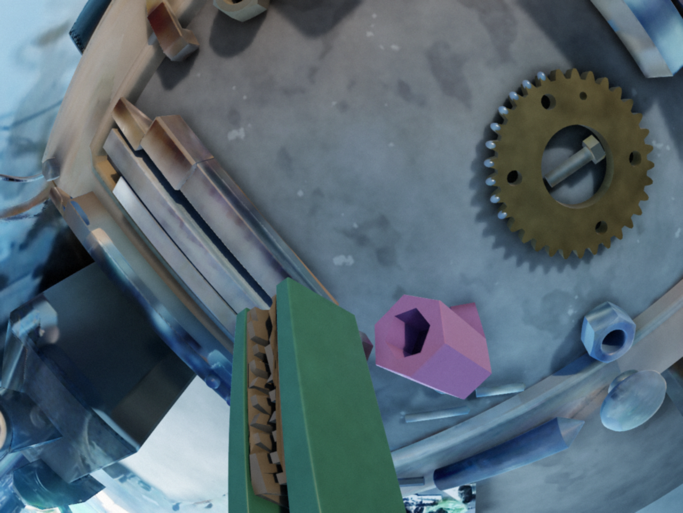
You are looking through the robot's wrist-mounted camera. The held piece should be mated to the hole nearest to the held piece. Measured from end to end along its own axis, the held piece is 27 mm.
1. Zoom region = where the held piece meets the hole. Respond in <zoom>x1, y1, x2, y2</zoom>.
<zoom>300, 270, 480, 450</zoom>
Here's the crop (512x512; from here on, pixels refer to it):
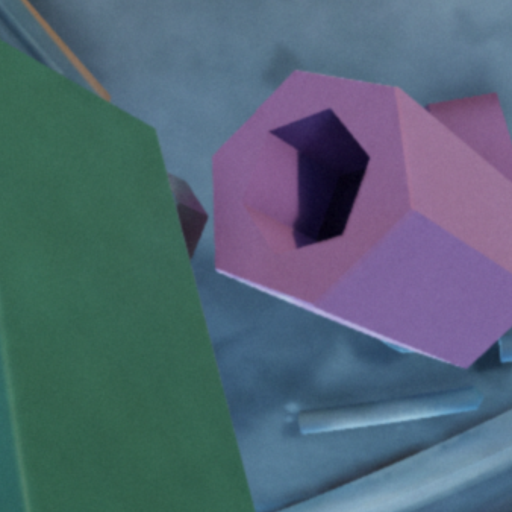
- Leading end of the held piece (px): [166, 229]
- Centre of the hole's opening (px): [303, 180]
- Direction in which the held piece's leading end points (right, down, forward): [0.65, 0.46, 0.60]
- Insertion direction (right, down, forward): [0.66, 0.47, 0.58]
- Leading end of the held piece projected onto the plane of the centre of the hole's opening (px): [216, 253]

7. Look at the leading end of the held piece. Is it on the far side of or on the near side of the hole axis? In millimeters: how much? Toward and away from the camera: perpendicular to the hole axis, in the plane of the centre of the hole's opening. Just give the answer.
Far side, 6.2 mm

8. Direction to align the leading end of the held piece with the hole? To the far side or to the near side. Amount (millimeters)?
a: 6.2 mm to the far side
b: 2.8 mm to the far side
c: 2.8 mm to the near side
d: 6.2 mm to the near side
d

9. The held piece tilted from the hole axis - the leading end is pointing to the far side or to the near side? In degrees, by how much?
Far side, 1 degree
